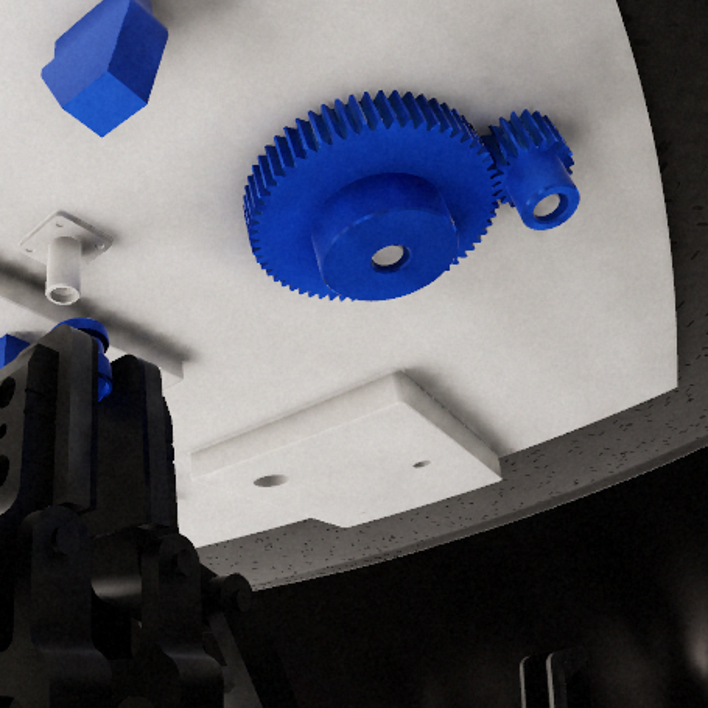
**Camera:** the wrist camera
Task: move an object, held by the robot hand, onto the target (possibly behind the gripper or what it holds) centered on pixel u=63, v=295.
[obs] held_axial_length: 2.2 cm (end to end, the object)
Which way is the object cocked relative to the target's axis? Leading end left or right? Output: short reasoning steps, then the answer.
Leading end at (77, 336)
10 mm back along its center line: (82, 372)
If it were straight, that would be at (77, 375)
The difference has a component of 4.7 px right
At about 4.63 px/mm, that's 4.7 / 4.63 = 1.0 mm
Its back end leans asin(1.0 / 10) = 6° that way, so its leading end points left
Final answer: left
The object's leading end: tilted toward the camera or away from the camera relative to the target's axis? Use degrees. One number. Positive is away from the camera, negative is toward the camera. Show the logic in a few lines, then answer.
If it were straight, the object would be seen about 58° from end-on
It's seen about 51° from end-on
Its back end leans 58 - 51 = 7° toward the camera, so its leading end points away from the camera
Final answer: 7
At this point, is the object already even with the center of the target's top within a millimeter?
no
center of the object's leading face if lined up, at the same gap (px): (61, 339)
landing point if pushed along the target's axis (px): (78, 291)
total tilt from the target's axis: 9°
